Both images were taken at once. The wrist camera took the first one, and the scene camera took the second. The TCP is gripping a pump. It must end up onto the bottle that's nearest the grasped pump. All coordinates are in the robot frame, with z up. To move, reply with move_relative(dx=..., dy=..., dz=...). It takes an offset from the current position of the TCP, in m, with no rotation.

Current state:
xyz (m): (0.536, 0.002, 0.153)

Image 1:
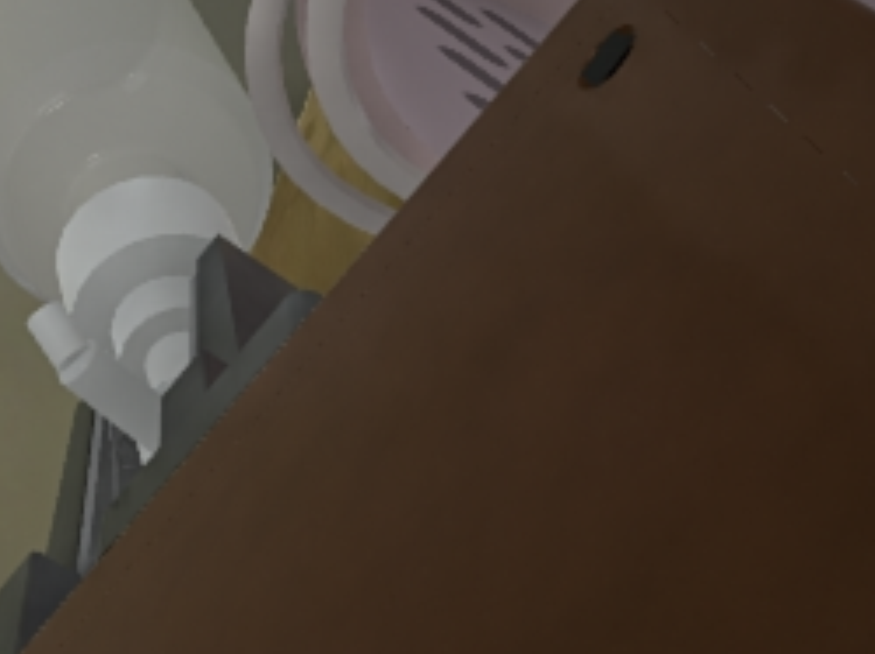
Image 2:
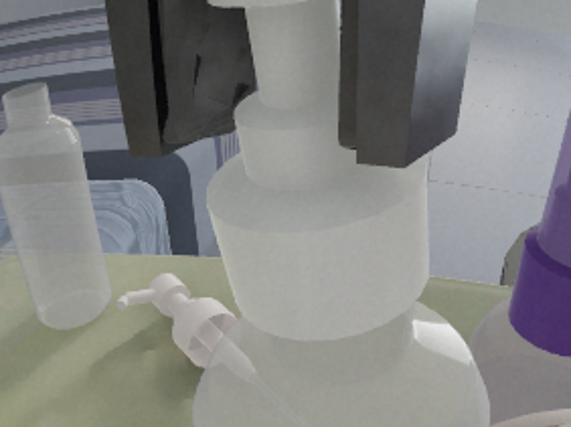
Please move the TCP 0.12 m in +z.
move_relative(dx=0.000, dy=0.000, dz=0.120)
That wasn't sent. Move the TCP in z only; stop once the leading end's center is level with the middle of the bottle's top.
move_relative(dx=0.000, dy=0.000, dz=-0.010)
